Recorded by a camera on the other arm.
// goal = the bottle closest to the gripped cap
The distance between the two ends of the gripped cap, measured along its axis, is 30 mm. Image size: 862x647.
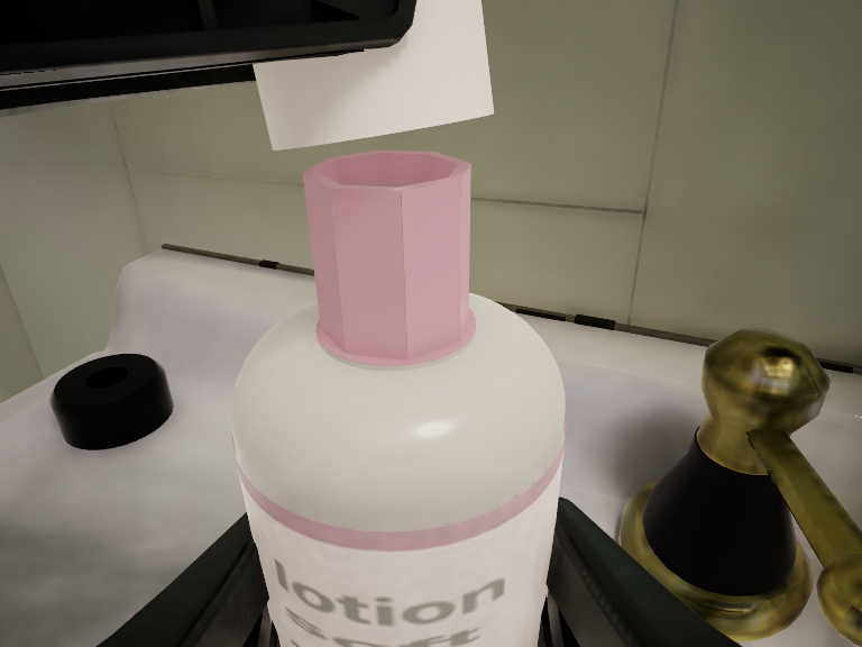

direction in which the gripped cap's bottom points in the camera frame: [0.15, 0.93, 0.33]
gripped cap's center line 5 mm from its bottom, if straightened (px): (380,81)
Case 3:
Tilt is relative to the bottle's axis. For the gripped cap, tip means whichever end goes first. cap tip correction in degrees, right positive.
-7
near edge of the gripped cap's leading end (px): (381,135)
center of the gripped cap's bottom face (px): (383,131)
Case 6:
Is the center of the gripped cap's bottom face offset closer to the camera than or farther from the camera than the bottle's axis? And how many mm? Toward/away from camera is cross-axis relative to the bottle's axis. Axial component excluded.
0.2 mm closer
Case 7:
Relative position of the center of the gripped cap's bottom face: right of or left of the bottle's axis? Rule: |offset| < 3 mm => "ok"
ok
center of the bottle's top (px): (387,167)
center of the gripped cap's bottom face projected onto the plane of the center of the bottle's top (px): (385,168)
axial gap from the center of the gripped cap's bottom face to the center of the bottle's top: 4.0 mm
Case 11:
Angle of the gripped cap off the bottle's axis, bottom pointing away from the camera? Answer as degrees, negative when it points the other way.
-9
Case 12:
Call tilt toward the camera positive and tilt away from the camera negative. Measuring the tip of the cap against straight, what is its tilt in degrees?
+9°
